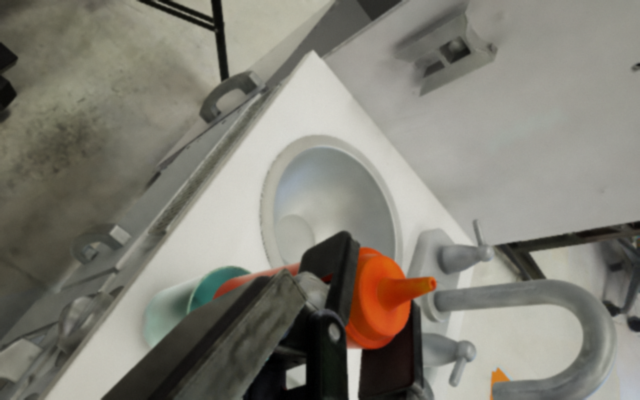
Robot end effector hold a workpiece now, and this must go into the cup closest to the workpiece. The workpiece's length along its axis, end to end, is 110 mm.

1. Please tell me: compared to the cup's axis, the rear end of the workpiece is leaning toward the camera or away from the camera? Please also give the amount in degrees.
away, 1°
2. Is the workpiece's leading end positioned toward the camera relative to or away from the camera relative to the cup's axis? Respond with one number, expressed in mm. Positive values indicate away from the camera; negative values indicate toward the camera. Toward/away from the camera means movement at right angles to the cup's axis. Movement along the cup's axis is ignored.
2.0
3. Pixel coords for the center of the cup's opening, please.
[232, 314]
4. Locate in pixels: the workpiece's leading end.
[240, 312]
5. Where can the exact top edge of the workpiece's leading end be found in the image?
[238, 277]
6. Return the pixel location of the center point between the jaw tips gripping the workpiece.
[363, 276]
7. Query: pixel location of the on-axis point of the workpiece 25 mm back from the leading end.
[271, 308]
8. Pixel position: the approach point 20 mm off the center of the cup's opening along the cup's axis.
[255, 312]
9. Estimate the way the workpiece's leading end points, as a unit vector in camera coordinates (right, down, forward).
[-0.67, 0.25, 0.70]
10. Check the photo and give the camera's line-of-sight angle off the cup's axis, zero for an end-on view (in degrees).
31°
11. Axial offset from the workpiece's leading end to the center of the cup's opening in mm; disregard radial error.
4.1 mm
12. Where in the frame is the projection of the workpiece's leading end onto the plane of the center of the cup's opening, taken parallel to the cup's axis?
[236, 313]
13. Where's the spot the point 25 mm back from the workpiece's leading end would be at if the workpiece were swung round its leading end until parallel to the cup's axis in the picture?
[270, 309]
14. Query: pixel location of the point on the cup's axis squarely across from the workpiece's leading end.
[237, 313]
